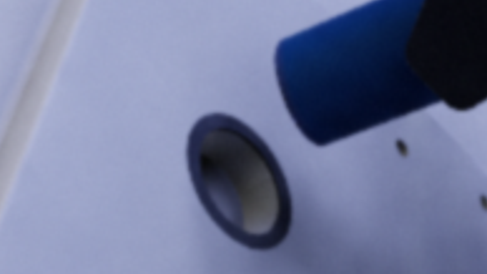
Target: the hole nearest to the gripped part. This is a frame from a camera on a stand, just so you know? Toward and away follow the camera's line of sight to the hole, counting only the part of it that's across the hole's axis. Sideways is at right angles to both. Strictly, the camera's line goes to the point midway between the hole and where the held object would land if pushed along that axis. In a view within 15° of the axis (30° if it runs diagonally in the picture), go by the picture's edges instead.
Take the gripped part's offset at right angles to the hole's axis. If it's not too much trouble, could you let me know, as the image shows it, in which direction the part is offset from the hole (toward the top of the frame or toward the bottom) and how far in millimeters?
Toward the top of the frame, 7 mm
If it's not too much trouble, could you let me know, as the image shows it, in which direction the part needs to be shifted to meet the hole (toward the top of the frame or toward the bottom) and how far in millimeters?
Toward the bottom of the frame, 7 mm
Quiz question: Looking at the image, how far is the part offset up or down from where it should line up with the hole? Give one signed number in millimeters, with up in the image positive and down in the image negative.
+7 mm
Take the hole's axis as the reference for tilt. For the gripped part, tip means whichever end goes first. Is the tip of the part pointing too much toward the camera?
Yes
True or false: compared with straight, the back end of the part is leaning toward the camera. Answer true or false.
false
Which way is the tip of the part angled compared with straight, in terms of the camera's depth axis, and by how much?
Toward the camera, 12°
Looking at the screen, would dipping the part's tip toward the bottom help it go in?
Yes
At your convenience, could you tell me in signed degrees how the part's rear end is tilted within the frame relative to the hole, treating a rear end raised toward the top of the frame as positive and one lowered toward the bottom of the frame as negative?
-8°
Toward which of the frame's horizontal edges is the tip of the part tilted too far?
Toward the top edge
